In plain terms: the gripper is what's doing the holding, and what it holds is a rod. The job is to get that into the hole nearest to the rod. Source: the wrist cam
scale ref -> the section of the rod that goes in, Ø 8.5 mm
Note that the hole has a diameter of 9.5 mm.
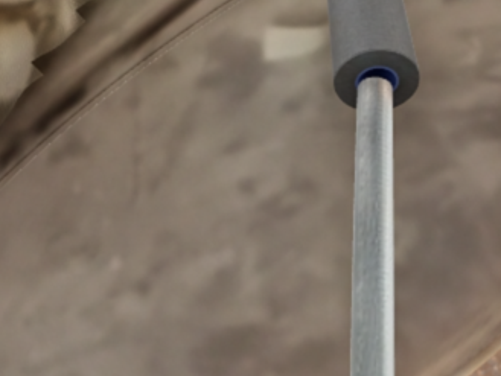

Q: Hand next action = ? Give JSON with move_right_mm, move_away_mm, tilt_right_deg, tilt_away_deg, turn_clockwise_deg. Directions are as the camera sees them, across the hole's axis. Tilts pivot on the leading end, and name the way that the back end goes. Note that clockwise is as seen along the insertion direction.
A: {"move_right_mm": 0.7, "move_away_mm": 0.4, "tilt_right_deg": 6, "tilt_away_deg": -2, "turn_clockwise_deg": 0}
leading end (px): (374, 86)
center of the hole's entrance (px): (377, 82)
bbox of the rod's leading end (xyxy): [357, 74, 392, 98]
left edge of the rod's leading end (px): (357, 87)
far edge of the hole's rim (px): (379, 96)
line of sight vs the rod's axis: 46.7 degrees
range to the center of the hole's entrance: 14.5 cm
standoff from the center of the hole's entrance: 2 mm
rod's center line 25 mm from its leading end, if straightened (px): (386, 165)
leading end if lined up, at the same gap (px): (377, 87)
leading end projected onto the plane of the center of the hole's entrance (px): (374, 81)
